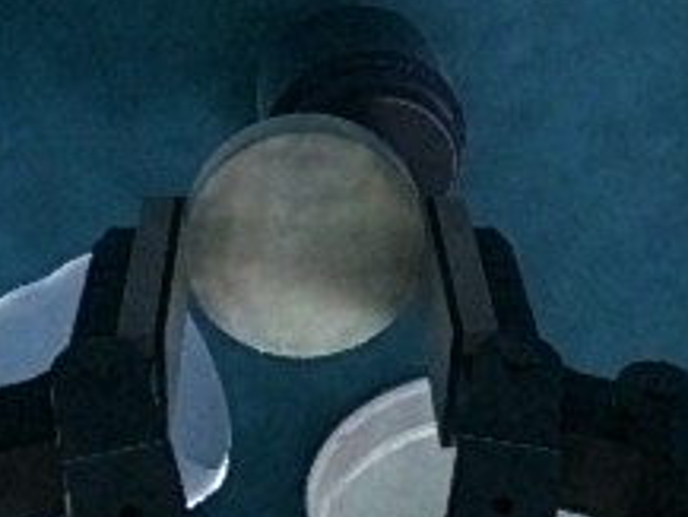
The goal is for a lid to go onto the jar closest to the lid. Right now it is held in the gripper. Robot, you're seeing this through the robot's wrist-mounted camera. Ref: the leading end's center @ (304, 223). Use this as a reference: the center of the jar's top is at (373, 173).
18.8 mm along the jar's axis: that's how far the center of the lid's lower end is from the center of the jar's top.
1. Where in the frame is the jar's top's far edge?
(388, 245)
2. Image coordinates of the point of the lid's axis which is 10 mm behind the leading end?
(305, 247)
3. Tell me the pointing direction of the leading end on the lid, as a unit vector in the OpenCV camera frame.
[-0.09, -0.27, 0.96]
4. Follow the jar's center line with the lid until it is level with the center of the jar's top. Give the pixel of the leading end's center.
(294, 165)
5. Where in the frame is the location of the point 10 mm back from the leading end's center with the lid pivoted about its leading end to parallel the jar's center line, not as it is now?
(310, 258)
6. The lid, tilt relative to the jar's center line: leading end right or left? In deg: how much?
2 deg right
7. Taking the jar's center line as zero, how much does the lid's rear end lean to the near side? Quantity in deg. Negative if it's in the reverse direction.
+12
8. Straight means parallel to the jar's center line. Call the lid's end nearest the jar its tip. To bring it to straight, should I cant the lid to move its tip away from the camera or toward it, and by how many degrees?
Tip toward the camera, 12°
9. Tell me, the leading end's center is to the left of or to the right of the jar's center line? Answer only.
Left
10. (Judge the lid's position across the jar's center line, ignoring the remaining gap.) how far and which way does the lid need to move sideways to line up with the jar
14.1 mm right
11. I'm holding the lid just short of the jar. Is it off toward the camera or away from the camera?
It's off toward the camera.
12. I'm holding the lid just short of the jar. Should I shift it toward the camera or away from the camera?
I should shift it away from the camera.
